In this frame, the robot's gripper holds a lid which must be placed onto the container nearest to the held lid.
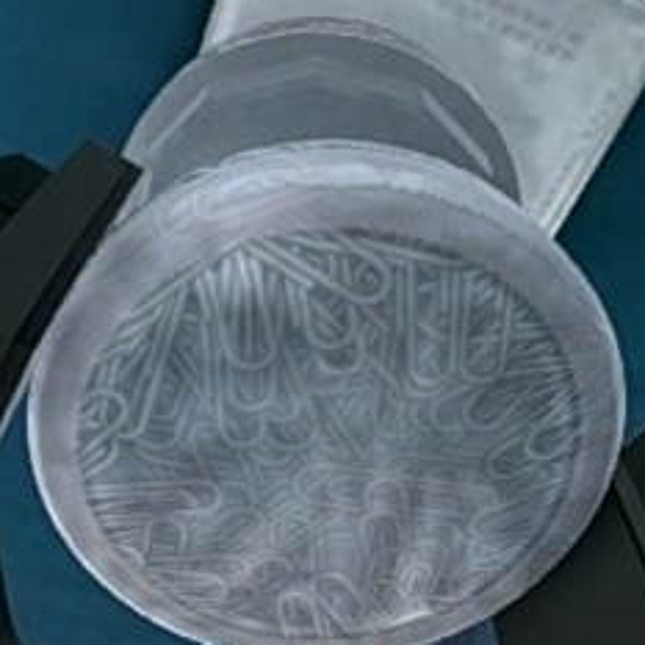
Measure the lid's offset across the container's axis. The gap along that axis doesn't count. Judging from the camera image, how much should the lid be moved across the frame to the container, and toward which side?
3.0 mm toward the left
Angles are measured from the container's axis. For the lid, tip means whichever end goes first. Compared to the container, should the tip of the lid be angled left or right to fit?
Right.
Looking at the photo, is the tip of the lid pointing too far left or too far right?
It's pointing too far left.
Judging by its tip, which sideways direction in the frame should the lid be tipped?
Right
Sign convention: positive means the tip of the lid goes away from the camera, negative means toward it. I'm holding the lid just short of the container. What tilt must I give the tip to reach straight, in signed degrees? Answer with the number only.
-12
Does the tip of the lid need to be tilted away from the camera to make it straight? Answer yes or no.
no
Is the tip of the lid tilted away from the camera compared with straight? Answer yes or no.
yes
